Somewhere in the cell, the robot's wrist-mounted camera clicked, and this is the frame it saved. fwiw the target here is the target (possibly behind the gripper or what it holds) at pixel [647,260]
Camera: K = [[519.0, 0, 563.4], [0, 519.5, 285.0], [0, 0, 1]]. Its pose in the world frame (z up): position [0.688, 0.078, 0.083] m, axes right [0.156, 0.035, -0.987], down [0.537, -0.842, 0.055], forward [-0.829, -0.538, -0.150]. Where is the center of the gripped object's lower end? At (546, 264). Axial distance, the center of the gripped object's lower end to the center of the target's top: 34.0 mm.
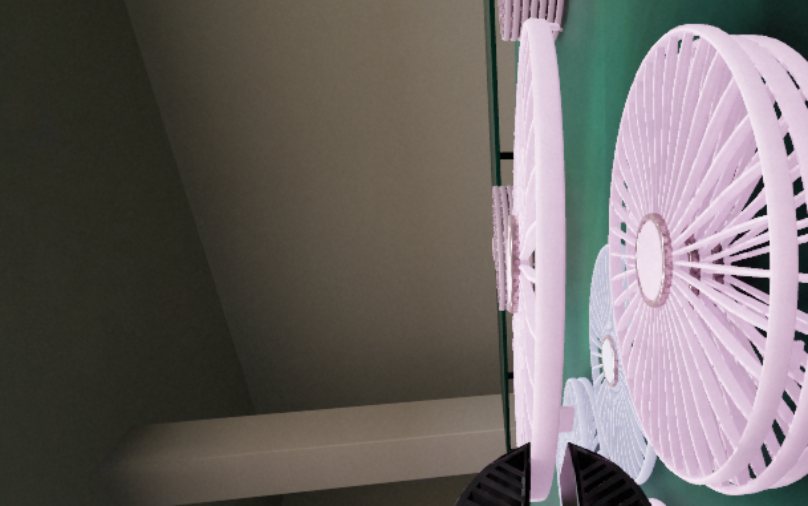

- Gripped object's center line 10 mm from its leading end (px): (515, 264)
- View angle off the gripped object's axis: 85°
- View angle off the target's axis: 72°
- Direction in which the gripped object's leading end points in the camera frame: [0.99, 0.00, 0.13]
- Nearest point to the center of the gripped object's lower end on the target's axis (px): (546, 265)
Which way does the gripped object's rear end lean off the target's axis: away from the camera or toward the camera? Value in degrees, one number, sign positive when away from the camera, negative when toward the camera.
1
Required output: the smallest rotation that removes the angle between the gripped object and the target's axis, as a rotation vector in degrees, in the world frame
[2, 3, 0]
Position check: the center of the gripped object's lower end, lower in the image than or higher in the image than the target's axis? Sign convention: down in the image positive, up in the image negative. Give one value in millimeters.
-0.4
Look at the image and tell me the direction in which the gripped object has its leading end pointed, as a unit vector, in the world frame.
[0.05, -0.03, -1.00]
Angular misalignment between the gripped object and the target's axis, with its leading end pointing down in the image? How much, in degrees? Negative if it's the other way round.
3
